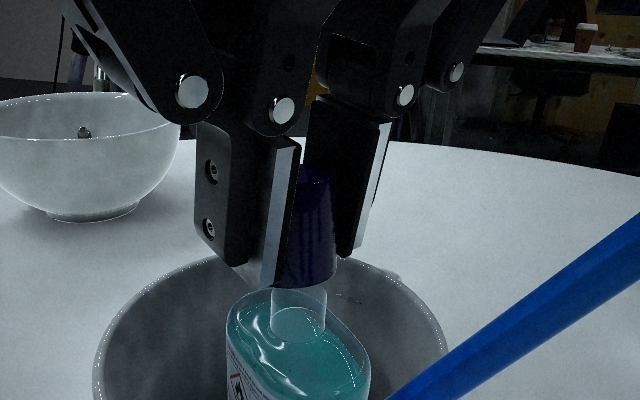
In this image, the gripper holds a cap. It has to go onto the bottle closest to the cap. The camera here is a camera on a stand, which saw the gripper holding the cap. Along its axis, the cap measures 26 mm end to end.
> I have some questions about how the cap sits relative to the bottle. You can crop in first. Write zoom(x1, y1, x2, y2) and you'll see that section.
zoom(190, 180, 380, 370)
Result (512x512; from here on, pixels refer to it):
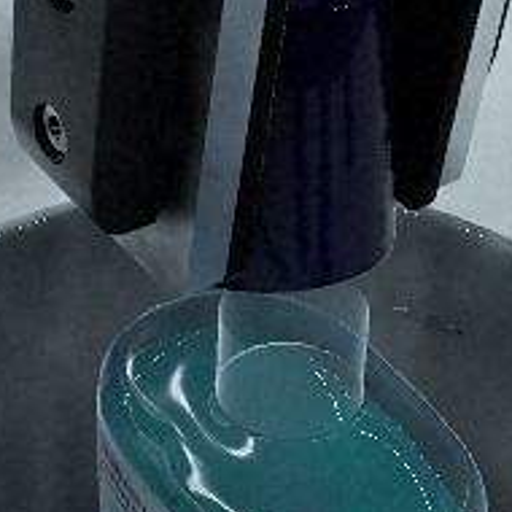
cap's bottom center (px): (282, 241)
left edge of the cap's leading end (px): (167, 246)
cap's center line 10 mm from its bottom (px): (276, 146)
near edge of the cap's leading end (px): (277, 295)
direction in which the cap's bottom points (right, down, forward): [0.03, 0.96, 0.29]
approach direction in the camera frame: [-0.06, 0.91, 0.40]
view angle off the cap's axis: 64.9 degrees
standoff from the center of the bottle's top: 17 mm
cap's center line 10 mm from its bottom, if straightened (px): (286, 151)
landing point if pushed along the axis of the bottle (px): (275, 382)

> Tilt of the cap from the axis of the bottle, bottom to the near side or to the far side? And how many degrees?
7.1 degrees to the near side

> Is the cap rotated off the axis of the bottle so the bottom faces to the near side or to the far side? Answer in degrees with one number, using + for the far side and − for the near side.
-7.1

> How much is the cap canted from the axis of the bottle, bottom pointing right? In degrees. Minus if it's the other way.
5.3
